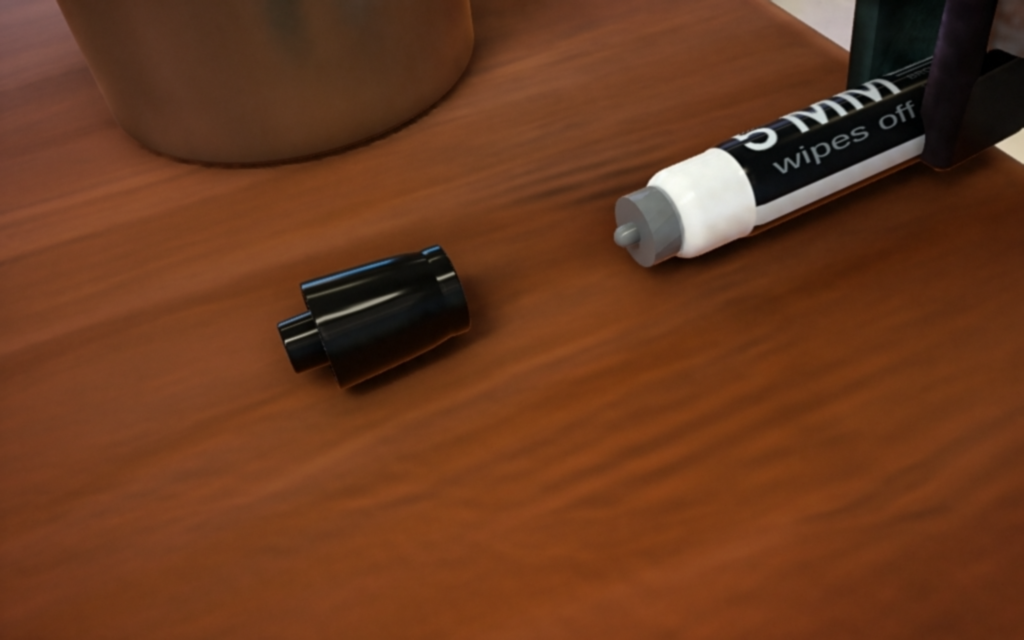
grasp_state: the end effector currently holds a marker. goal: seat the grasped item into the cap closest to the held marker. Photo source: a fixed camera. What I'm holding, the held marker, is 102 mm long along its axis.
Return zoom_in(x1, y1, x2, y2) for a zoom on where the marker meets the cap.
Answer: zoom_in(420, 0, 1010, 590)
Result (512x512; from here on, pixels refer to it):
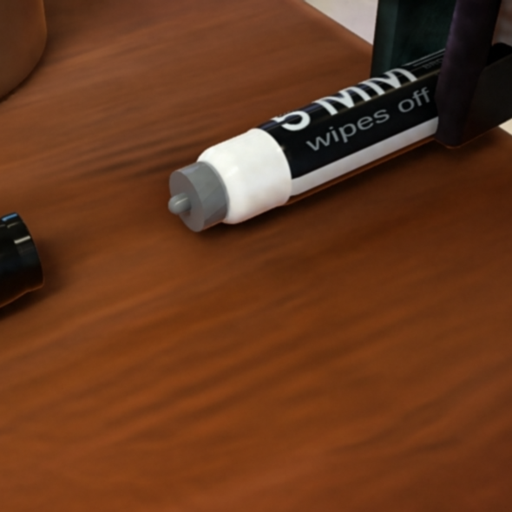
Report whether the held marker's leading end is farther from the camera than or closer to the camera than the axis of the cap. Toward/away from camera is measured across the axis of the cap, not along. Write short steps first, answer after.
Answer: Leading end at [169, 208], cap at [28, 249]
Gap along the axis ≈ 29.1 mm
Pushed straight in, it lands at [34, 259]
Its miss has a component of 2.3 px closer to the camera
Scale that way ≈ 1.01 px/mm
Offset = 2.3 / 1.01 = 2.3 mm
=> Closer
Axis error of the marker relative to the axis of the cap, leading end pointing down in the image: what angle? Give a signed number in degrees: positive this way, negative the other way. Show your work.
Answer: Leading end at [169, 208]
50 mm back along its center line: [370, 122]
If it were straight, that would be at [371, 132]
The difference has a component of 9.2 px up in the image
At about 4.65 px/mm, that's 9.2 / 4.65 = 2.0 mm
Its rear end leans asin(2.0 / 50) = 2° that way, so its leading end points down in the image
=> +2
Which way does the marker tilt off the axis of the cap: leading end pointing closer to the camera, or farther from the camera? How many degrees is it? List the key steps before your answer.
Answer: Leading end at [169, 208]
50 mm back along its center line: [370, 122]
If it were straight, that would be at [371, 132]
The difference has a component of 2.2 px closer to the camera
At about 3.21 px/mm, that's 2.2 / 3.21 = 0.7 mm
Its rear end leans asin(0.7 / 50) = 1° that way, so its leading end points farther from the camera
=> 1 degree farther
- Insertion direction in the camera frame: [-0.90, 0.35, -0.24]
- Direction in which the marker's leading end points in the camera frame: [-0.89, 0.39, -0.23]
